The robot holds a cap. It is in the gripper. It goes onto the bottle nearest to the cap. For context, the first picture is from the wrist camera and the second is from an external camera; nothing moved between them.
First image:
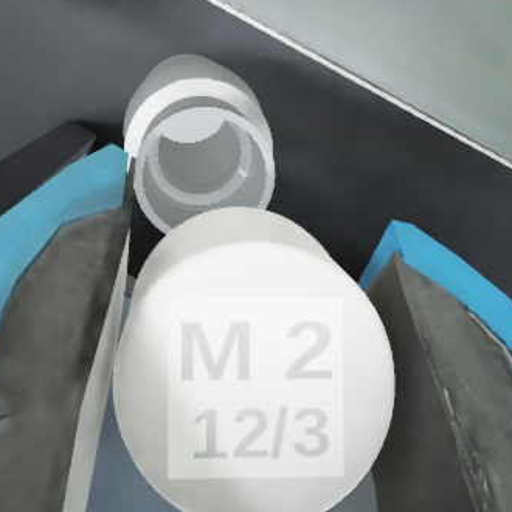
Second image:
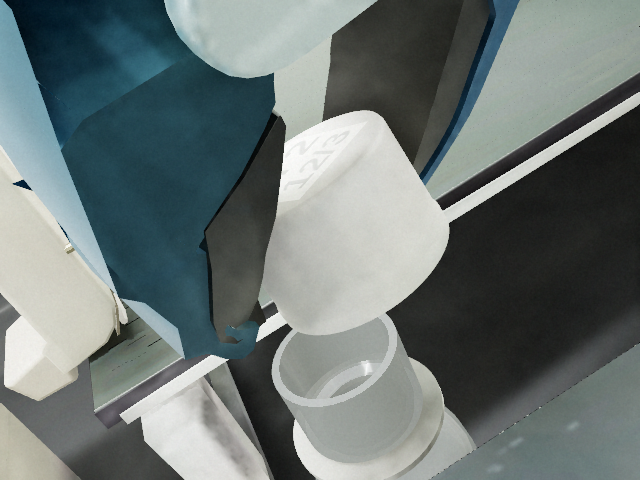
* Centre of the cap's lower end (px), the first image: [238, 315]
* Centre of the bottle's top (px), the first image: [204, 177]
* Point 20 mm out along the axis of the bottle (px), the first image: [210, 203]
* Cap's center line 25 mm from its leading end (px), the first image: [254, 379]
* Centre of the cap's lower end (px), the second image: [362, 264]
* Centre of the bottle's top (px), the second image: [332, 351]
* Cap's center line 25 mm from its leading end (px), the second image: [300, 174]
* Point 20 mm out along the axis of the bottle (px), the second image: [304, 296]
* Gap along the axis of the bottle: 30.2 mm
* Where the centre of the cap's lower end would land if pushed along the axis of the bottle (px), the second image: [401, 354]
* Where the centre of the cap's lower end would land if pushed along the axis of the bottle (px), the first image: [223, 249]

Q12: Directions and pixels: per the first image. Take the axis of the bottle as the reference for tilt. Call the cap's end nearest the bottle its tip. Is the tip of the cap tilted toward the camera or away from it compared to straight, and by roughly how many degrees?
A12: Away from the camera, 12°

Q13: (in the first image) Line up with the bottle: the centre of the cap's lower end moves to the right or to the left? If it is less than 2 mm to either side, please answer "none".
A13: none

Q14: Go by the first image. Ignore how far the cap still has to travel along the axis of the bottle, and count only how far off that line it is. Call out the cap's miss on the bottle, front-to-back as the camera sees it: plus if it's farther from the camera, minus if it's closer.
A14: +19.5 mm

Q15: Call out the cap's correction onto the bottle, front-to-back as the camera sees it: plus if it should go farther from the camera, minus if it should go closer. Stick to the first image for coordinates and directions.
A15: -19.5 mm
